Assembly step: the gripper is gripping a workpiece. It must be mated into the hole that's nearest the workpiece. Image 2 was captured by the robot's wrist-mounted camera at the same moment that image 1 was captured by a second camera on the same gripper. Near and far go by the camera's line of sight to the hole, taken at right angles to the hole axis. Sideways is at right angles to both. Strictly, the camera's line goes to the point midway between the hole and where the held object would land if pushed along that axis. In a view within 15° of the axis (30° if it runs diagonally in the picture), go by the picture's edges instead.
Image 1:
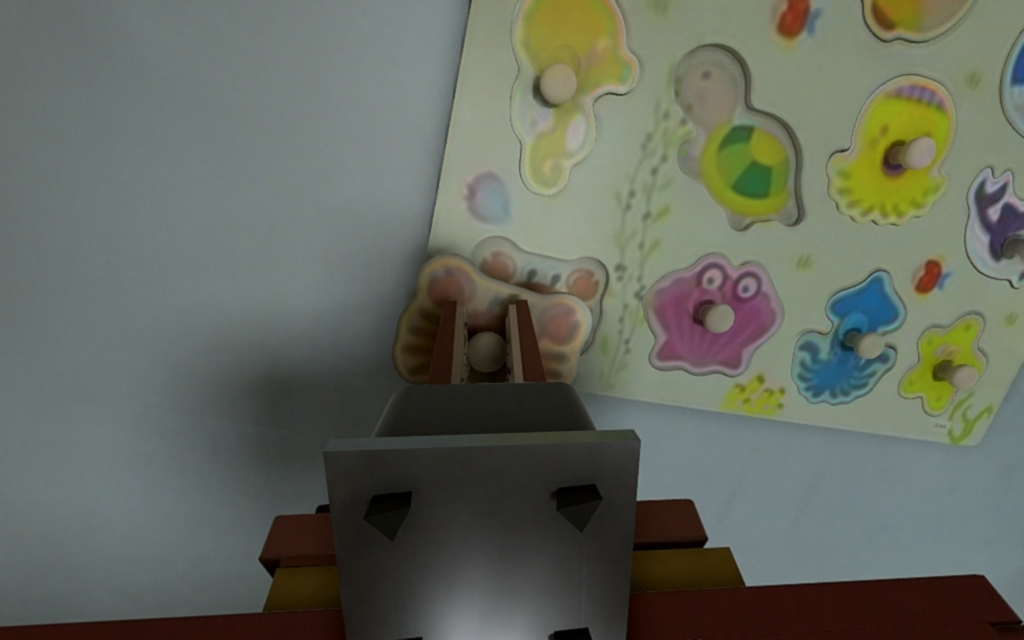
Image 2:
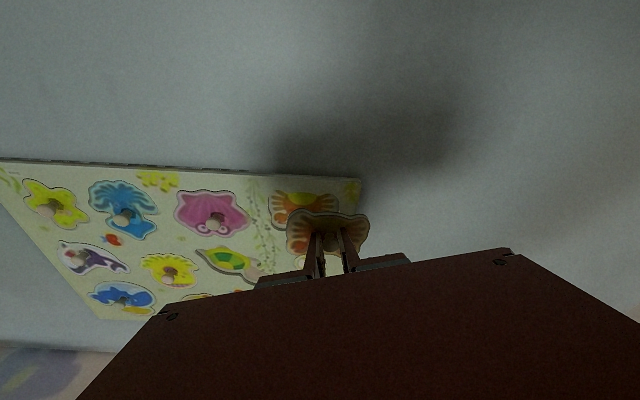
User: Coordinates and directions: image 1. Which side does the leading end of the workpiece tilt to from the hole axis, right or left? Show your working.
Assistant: Leading end at [493, 337]
10 mm back along its center line: [493, 347]
If it were straight, that would be at [496, 348]
The difference has a component of 2.0 px left
At about 3.31 px/mm, that's 2.0 / 3.31 = 0.6 mm
Its rear end leans asin(0.6 / 10) = 3° that way, so its leading end points right
Answer: right

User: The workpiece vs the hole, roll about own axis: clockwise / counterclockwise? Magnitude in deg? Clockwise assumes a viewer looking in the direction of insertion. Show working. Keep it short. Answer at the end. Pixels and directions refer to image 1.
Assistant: Across its leading end, its midline runs from [403, 307] to [577, 366]
Matched to the hole, that would run from [401, 316] to [580, 358]
So it's rolled about 6° clockwise
Answer: clockwise, 6°

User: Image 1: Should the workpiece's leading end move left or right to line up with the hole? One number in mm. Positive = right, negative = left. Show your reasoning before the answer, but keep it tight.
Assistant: Leading end at [493, 337], hole at [534, 302]
Gap along the axis ≈ 31.0 mm
Pushed straight in, it lands at [484, 313]
Its miss has a component of 48.7 px left
Scale that way ≈ 2.54 px/mm
Offset = 48.7 / 2.54 = 19.2 mm
Answer: +19.2

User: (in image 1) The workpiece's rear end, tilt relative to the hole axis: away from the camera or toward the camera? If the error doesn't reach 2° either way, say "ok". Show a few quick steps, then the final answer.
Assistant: Leading end at [493, 337]
10 mm back along its center line: [493, 347]
If it were straight, that would be at [496, 348]
The difference has a component of 2.3 px toward the camera
At about 3.11 px/mm, that's 2.3 / 3.11 = 0.7 mm
Its rear end leans asin(0.7 / 10) = 4° that way, so its leading end points away from the camera
Answer: toward
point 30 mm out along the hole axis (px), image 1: [552, 323]
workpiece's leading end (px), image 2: [326, 233]
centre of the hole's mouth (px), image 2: [303, 213]
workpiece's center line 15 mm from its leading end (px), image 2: [328, 249]
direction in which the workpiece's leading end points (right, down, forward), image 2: [-0.08, -0.61, 0.79]
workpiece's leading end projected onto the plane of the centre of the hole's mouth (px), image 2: [326, 207]

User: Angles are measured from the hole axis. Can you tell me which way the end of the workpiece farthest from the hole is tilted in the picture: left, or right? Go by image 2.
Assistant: Right

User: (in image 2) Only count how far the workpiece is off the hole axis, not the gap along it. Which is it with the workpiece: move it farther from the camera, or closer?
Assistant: Move it farther from the camera, 7.9 mm.

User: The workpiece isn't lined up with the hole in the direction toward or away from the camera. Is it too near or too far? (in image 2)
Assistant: Too near
